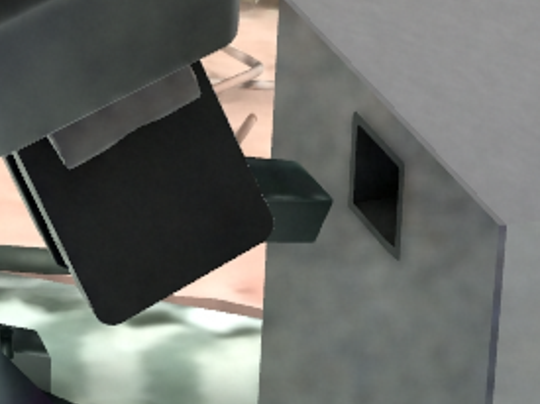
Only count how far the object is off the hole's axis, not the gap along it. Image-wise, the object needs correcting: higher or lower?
Higher
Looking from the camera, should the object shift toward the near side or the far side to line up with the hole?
Far side
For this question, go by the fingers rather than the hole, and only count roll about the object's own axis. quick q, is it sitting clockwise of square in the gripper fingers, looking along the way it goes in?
yes
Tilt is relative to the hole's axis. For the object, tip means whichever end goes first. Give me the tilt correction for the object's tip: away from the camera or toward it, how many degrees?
Toward the camera, 7.7°
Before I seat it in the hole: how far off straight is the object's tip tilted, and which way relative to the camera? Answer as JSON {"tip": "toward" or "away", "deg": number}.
{"tip": "away", "deg": 7.7}
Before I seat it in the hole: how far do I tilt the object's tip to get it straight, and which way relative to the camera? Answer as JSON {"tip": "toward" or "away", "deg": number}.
{"tip": "toward", "deg": 7.7}
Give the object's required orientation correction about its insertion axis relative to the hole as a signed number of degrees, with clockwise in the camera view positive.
-14.8°
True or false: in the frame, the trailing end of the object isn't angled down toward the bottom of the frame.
True
